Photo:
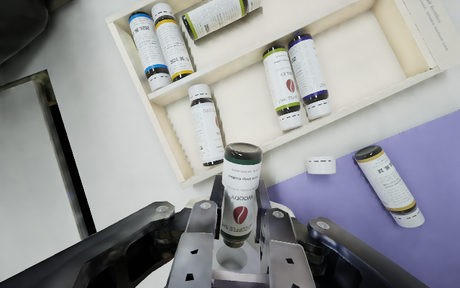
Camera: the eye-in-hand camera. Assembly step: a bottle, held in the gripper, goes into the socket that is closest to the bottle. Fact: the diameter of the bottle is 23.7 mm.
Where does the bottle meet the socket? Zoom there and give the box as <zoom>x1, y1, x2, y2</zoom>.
<zoom>110, 98, 300, 288</zoom>
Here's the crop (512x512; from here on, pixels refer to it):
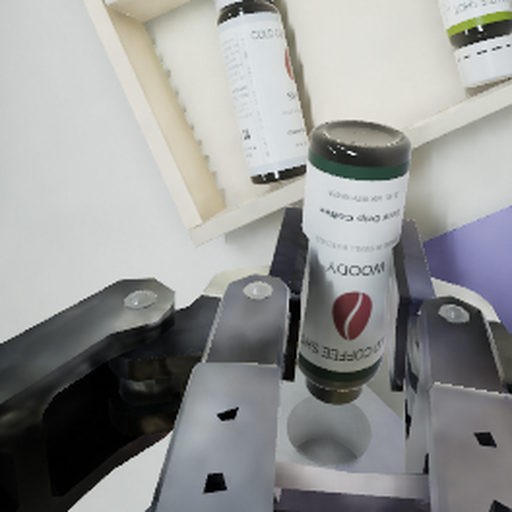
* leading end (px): [334, 380]
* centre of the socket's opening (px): [329, 427]
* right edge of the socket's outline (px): [371, 434]
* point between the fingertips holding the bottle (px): [347, 246]
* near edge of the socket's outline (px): [324, 465]
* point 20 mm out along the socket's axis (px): [335, 369]
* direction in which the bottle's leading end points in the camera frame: [-0.08, 0.95, 0.29]
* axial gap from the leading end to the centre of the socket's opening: 0.0222 m
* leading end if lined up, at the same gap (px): [336, 363]
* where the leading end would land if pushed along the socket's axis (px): [326, 446]

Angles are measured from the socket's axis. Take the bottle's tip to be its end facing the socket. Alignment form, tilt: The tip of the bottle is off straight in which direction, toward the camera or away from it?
The tip is off straight by 2° away from the camera.

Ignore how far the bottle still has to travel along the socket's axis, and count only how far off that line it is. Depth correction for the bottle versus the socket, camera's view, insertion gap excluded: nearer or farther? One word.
farther

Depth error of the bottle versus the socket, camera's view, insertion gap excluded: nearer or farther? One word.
nearer
